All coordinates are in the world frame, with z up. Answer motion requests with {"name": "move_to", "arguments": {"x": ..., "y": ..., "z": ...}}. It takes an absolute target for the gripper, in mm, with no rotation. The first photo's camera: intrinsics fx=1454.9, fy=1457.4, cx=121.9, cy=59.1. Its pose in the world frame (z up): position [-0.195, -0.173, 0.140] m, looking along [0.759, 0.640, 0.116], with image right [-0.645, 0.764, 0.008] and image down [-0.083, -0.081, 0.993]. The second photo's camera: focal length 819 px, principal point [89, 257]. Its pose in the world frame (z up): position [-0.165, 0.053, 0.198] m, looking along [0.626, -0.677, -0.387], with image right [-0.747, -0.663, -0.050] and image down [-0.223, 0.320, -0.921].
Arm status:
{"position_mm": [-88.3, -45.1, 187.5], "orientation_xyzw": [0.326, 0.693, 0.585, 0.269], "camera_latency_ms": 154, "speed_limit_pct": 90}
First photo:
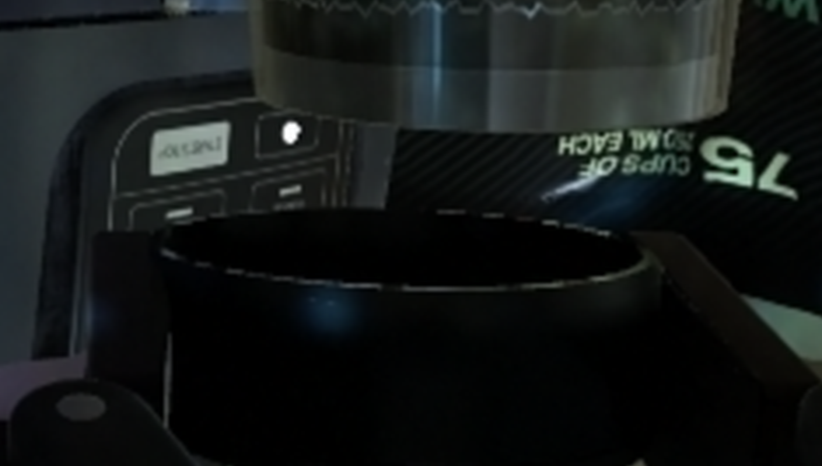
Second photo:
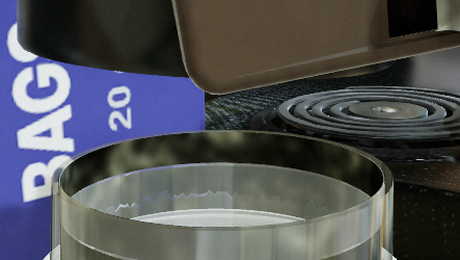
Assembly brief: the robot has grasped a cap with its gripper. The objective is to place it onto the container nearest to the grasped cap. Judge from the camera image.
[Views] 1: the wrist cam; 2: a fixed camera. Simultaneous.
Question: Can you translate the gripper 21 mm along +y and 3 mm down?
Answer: {"name": "move_to", "arguments": {"x": -88.3, "y": -24.1, "z": 184.5}}
